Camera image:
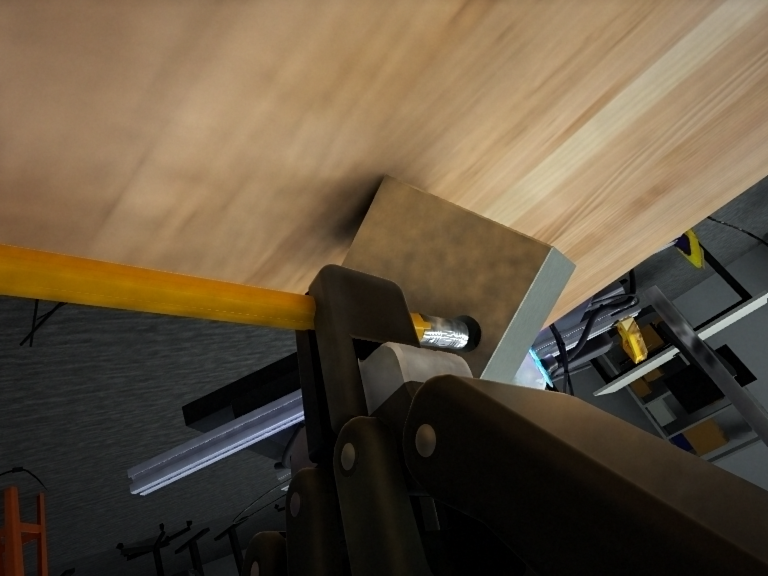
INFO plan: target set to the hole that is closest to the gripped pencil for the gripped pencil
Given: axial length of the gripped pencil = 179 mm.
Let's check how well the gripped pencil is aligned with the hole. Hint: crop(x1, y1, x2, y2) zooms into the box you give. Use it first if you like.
crop(410, 280, 530, 400)
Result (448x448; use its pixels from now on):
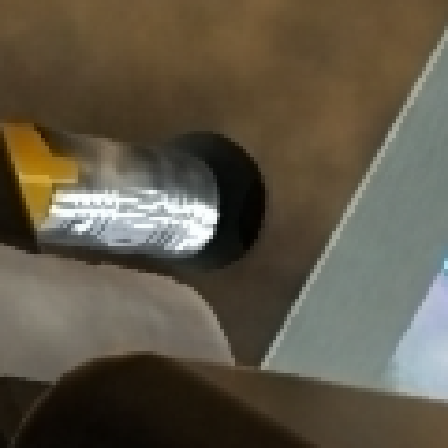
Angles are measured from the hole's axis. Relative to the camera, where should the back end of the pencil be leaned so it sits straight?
Toward the camera
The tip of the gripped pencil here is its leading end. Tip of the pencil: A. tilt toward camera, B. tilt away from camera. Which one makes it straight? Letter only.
B
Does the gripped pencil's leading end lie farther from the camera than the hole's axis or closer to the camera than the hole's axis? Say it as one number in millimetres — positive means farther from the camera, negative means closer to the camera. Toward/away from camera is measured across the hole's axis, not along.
-0.5
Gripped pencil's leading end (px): (182, 206)
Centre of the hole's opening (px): (198, 201)
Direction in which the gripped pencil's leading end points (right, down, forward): [0.80, 0.16, 0.58]
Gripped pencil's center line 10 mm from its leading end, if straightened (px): (118, 194)
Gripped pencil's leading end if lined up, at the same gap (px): (177, 197)
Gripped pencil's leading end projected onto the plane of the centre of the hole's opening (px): (203, 210)
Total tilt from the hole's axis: 19°
